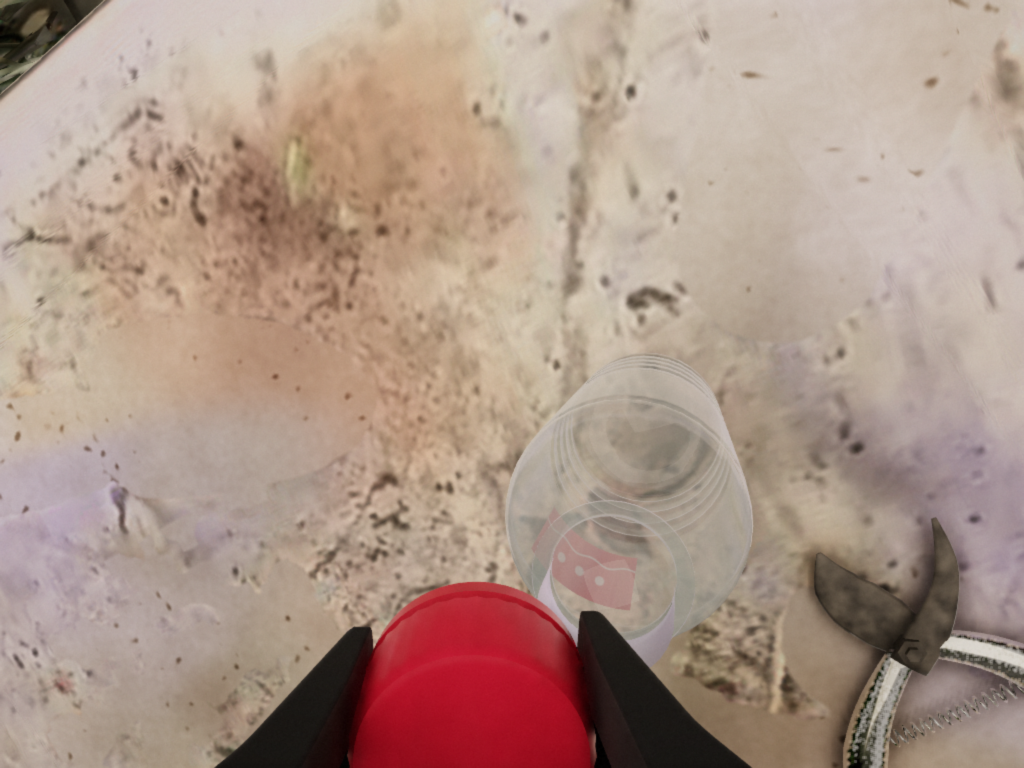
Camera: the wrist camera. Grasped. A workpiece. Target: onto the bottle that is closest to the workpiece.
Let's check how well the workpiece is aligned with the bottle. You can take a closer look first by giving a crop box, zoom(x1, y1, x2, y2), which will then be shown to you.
zoom(200, 228, 740, 768)
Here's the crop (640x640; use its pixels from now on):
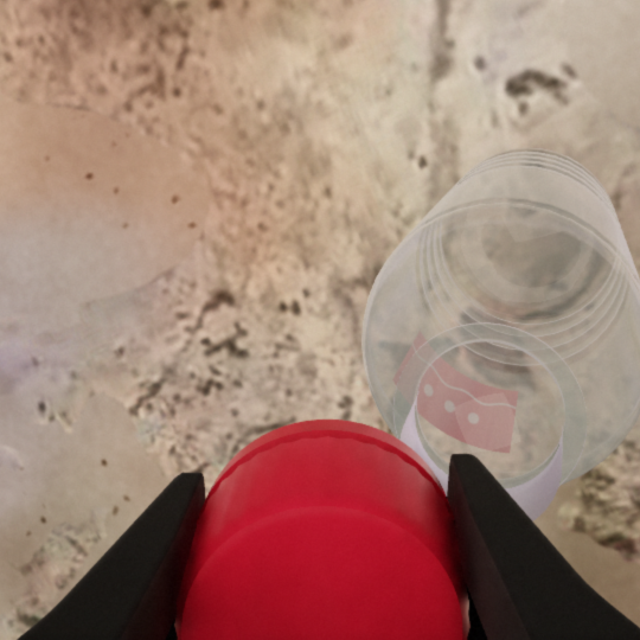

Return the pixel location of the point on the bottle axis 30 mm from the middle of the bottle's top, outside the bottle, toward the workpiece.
(454, 568)

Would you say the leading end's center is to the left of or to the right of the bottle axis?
Left

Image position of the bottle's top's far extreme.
(452, 529)

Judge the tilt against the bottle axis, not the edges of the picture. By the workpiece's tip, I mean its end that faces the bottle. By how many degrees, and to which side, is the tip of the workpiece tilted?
14° to the left

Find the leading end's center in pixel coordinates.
(327, 537)

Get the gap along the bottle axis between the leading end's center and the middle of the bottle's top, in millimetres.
28.7 mm

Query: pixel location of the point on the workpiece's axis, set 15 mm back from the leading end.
(323, 618)

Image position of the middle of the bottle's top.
(478, 458)

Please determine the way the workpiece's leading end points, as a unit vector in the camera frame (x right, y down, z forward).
[-0.02, -0.17, 0.98]

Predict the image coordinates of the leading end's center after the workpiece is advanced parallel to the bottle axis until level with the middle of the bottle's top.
(375, 441)
